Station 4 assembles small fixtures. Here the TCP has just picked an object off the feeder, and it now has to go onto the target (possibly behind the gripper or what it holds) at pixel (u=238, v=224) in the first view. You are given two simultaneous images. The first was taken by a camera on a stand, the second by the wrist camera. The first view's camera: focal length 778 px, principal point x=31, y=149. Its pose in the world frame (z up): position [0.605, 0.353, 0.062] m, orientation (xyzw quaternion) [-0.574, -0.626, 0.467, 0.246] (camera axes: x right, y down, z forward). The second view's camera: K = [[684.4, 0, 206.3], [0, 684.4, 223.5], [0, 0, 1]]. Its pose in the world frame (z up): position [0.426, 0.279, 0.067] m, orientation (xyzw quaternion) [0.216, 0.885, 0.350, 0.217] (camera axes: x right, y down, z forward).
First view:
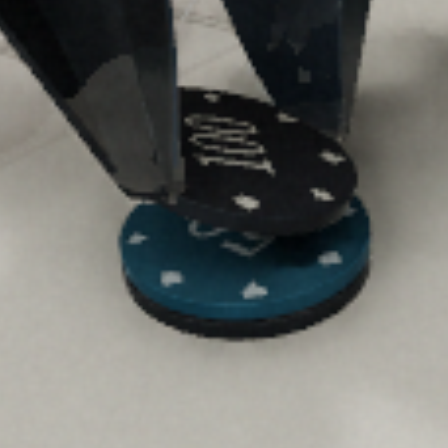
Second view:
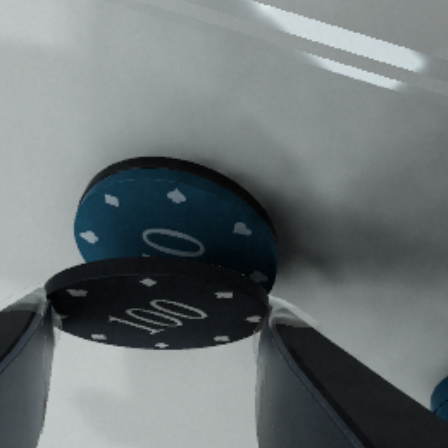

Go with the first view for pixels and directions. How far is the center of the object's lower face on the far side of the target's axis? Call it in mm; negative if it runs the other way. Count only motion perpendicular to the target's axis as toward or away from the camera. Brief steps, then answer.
The first view: leading end at x=223, y=159, target at x=238, y=224
The second view: leading end at x=156, y=301, target at x=172, y=257
Let g be the gap along the axis, d the offset away from the first view's camera, and s the offset to the right in the first view
s ≈ -1.0 mm
In the first view it looks 10.1 mm out along the axis: 0.82 g + 0.57 d = 10.1
In the second view it looks 8.1 mm out along the axis: 0.79 g - 0.48 d + 0.38 s = 8.1
Solving: g = 11.5 mm, d = 1.2 mm
Answer: 1.2
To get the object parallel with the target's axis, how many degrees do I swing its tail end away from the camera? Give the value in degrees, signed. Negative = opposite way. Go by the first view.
0
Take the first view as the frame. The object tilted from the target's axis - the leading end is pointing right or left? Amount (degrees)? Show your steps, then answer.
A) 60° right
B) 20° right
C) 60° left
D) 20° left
Leading end at x=223, y=159
10 mm back along its center line: x=239, y=102
If it were straight, that would be at x=215, y=101
The difference has a component of 24.3 px right
At about 6.98 px/mm, that's 24.3 / 6.98 = 3.5 mm
Its tail end leans asin(3.5 / 10) = 20° that way, so its leading end points left
Answer: D
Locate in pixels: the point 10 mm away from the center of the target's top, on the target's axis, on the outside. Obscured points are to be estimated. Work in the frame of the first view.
x=231, y=171
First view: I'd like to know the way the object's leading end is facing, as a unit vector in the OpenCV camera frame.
[-0.12, 0.86, 0.50]
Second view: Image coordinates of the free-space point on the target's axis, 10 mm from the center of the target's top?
x=157, y=299
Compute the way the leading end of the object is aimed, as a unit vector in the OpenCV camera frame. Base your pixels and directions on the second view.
[0.02, -0.89, 0.45]
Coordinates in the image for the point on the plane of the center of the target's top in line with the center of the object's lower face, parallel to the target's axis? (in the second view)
x=174, y=252
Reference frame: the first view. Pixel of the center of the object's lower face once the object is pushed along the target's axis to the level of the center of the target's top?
x=231, y=221
